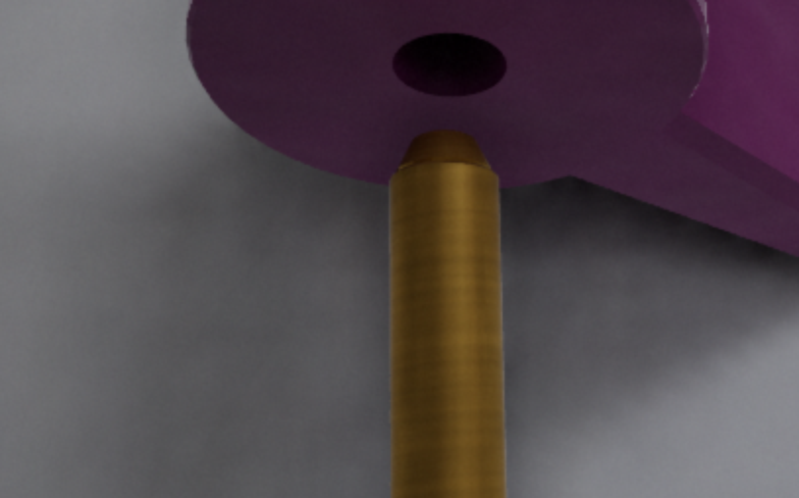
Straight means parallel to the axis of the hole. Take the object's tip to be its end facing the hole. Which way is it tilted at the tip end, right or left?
left
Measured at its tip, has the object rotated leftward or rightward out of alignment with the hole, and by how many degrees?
Leftward, 2°
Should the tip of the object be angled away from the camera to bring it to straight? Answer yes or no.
yes
